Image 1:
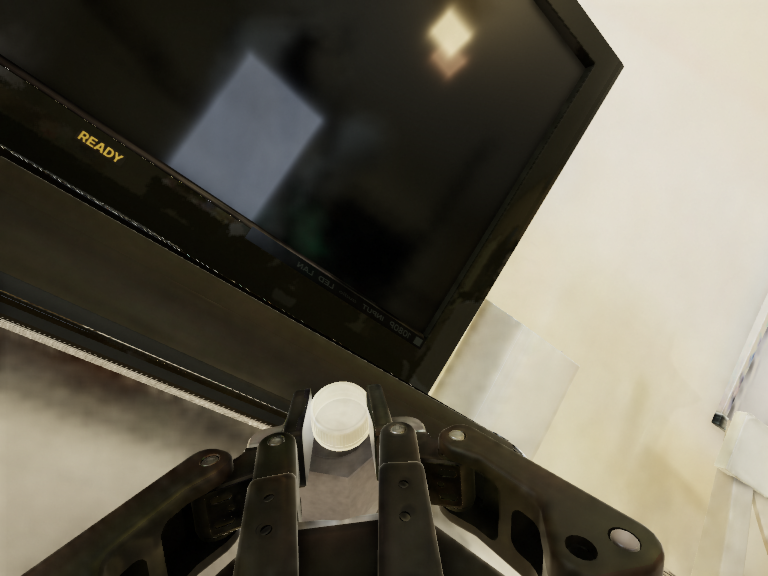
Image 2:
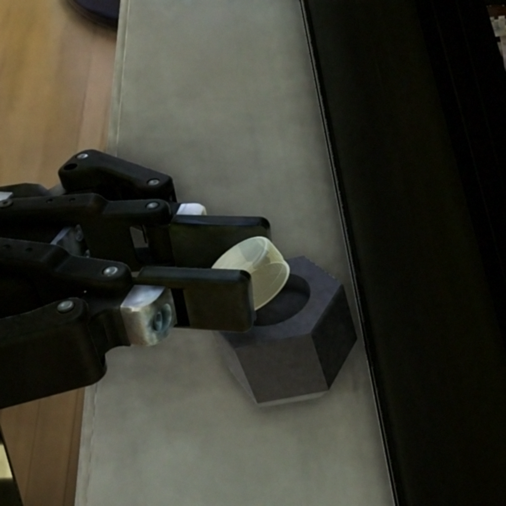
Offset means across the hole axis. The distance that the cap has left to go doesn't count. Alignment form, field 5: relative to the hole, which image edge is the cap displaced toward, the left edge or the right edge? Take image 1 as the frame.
Right edge

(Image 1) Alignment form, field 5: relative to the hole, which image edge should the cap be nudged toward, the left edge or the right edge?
Left edge

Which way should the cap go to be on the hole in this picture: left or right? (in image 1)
left

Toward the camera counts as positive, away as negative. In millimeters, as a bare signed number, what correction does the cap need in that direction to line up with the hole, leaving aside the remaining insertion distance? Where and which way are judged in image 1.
-2.5

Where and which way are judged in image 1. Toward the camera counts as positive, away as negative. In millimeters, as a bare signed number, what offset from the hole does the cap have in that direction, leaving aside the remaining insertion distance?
2.5

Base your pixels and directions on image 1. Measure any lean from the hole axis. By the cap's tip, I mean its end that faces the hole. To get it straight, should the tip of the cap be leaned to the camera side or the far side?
Lean it 18° to the camera side.

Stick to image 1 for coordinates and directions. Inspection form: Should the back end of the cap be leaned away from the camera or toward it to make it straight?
The back end should be leaned 18° away from the camera.

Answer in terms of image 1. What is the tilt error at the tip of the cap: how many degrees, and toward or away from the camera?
18° away from the camera
